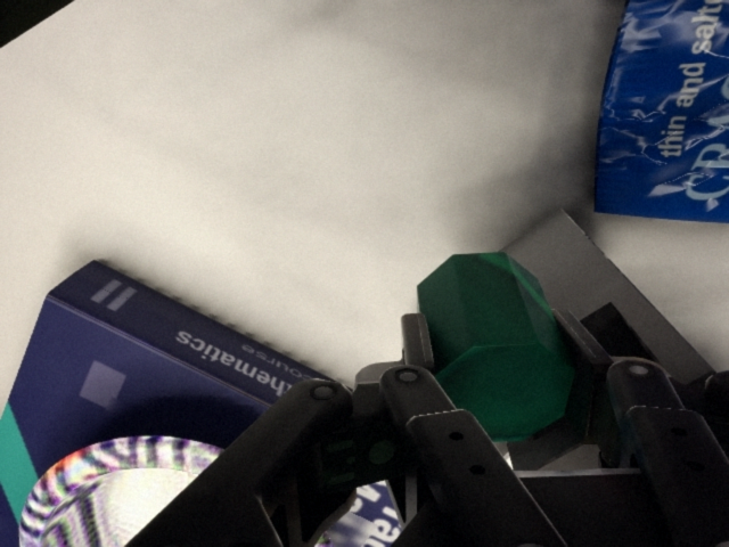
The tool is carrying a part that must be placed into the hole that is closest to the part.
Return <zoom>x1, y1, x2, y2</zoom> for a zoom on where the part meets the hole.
<zoom>360, 187, 720, 547</zoom>
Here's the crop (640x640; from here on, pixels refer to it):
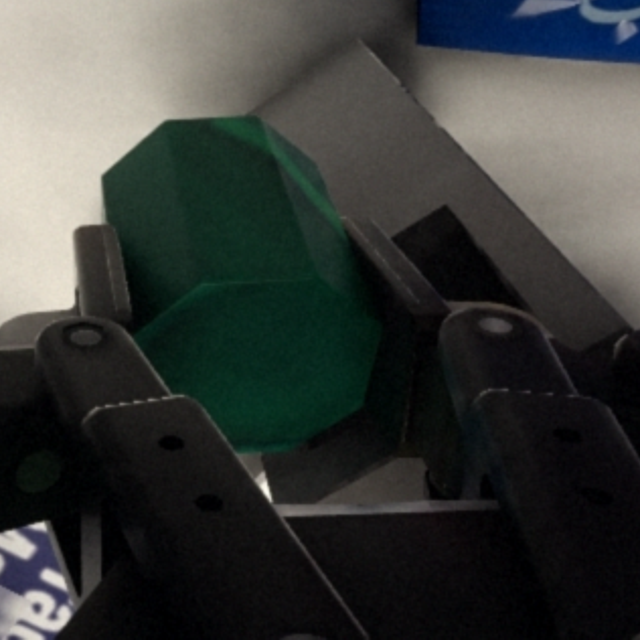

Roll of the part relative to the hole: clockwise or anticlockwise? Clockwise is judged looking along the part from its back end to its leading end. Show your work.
Across its leading end, its midline runs from (258, 362) to (344, 303)
Matched to the hole, that would run from (259, 367) to (342, 298)
So it's rolled about 7° clockwise
So: clockwise

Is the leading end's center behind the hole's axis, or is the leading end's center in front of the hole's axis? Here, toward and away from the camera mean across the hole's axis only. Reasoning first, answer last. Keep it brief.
Leading end at (300, 333), hole at (384, 317)
Gap along the axis ≈ 9.4 mm
Pushed straight in, it lands at (330, 371)
Its miss has a component of 14.1 px toward the viewer
Scale that way ≈ 3.52 px/mm
Offset = 14.1 / 3.52 = 4.0 mm
So: in front

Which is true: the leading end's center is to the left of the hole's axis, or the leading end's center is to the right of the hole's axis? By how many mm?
left, 12.7 mm

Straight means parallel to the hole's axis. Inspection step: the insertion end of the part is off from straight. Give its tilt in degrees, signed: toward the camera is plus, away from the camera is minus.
-11°

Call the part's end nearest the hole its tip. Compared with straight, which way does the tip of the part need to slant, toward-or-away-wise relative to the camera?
Toward the camera

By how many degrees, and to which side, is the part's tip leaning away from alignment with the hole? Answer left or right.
12 degrees, right

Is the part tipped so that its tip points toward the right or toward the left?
Its tip points toward the right.
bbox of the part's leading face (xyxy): [237, 225, 380, 457]
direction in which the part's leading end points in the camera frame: [0.76, 0.53, 0.38]
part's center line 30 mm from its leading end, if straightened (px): (196, 203)
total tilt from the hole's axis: 16 degrees
